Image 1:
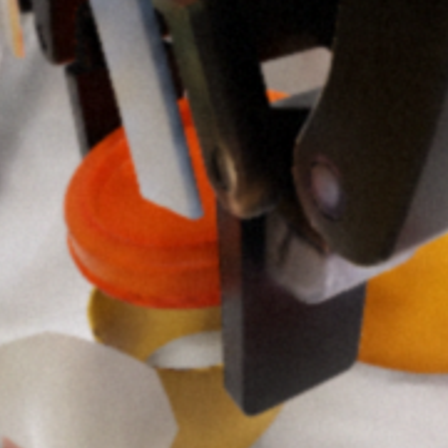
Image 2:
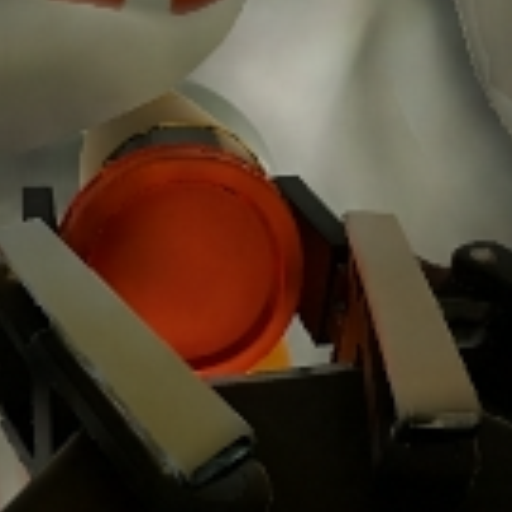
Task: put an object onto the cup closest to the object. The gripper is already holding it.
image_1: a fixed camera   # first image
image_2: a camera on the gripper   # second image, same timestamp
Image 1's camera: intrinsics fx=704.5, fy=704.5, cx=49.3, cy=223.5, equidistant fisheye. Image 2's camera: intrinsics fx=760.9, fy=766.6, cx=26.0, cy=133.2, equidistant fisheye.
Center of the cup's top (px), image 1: (197, 288)
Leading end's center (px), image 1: (211, 200)
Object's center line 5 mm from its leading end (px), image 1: (204, 176)
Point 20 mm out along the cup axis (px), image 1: (183, 201)
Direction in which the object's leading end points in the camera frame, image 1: [0.35, 0.77, 0.53]
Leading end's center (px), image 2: (178, 269)
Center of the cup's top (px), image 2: (180, 216)
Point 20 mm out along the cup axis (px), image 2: (206, 251)
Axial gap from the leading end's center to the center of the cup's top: 22.3 mm
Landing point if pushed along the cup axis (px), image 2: (153, 228)
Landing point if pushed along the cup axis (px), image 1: (225, 300)
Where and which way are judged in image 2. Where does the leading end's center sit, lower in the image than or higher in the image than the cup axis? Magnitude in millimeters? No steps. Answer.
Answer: Lower, 2.6 mm
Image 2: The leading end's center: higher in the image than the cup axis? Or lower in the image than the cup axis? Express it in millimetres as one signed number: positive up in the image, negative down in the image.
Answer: -2.6
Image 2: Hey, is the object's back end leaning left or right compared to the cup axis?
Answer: Left
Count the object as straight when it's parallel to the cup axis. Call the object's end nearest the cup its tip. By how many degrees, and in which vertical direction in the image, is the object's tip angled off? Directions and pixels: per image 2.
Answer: 7° down
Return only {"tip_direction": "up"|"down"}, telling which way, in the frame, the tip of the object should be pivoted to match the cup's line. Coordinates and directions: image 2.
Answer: {"tip_direction": "up"}
